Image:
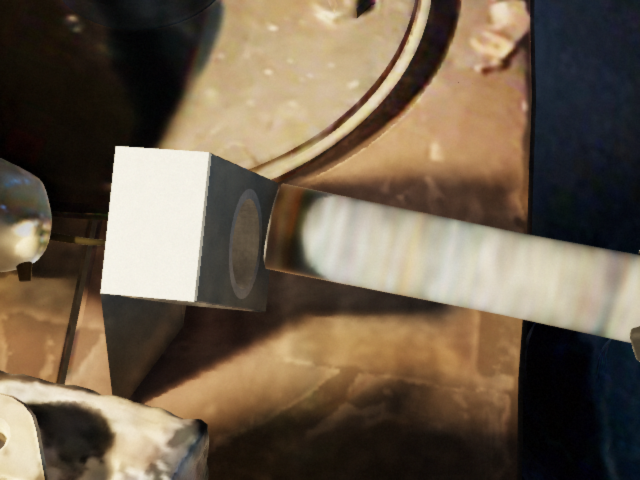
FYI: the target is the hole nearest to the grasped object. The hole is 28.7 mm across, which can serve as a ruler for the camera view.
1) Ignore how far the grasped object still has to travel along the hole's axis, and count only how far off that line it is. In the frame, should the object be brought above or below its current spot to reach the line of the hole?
Below
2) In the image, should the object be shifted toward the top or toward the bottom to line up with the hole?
Toward the bottom
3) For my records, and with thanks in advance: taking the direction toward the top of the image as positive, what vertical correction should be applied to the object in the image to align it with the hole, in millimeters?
-6.5 mm
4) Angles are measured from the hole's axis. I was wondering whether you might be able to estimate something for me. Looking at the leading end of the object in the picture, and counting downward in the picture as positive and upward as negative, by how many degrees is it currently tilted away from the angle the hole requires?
-6.9°
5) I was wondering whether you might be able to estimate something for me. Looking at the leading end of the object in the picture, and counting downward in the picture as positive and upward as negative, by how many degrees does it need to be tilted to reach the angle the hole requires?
+6.9°
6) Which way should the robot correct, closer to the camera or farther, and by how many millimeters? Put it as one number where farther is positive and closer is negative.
-8.8 mm
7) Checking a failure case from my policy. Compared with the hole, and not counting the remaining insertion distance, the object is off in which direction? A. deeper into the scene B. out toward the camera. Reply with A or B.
A
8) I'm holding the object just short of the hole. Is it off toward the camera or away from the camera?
It's off away from the camera.
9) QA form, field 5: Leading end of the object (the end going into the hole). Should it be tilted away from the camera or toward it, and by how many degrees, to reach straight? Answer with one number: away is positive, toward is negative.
10.4°
